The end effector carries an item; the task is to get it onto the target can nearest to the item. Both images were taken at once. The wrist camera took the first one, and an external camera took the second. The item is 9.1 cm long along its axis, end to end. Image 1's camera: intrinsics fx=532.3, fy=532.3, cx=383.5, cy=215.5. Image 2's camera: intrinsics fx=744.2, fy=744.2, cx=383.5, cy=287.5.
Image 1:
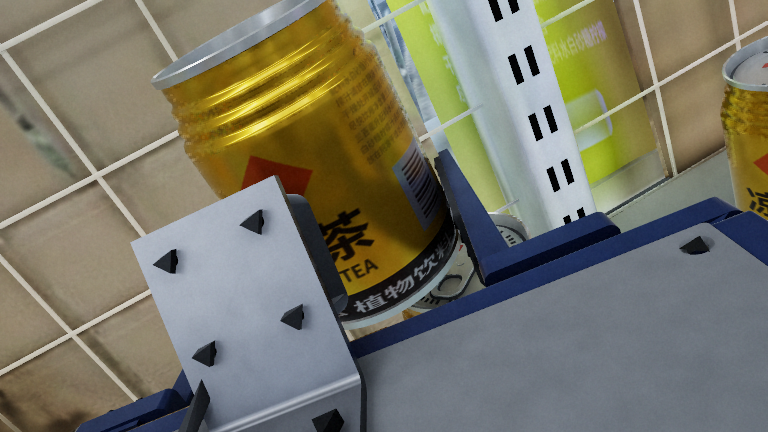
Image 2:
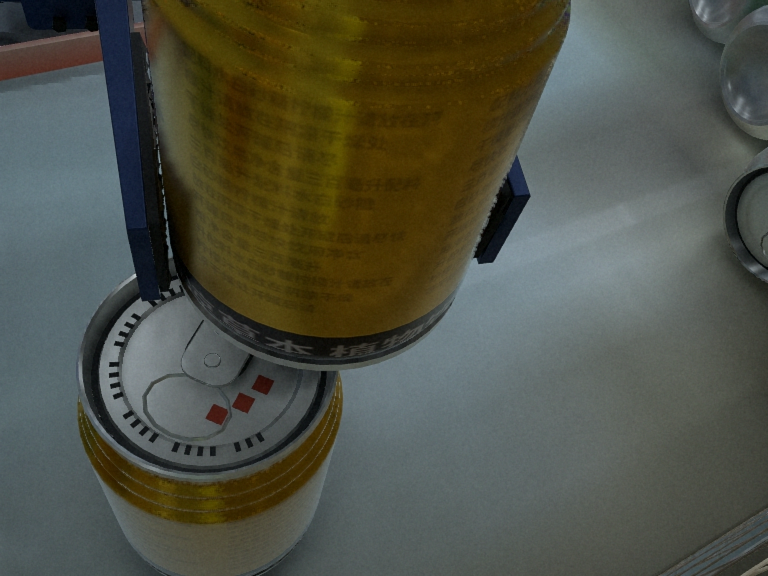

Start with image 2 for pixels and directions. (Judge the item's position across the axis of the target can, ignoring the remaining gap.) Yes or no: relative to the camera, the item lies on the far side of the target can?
Yes

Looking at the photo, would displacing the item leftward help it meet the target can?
Yes

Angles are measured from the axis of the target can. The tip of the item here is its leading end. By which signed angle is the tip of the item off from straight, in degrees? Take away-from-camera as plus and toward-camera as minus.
-2°
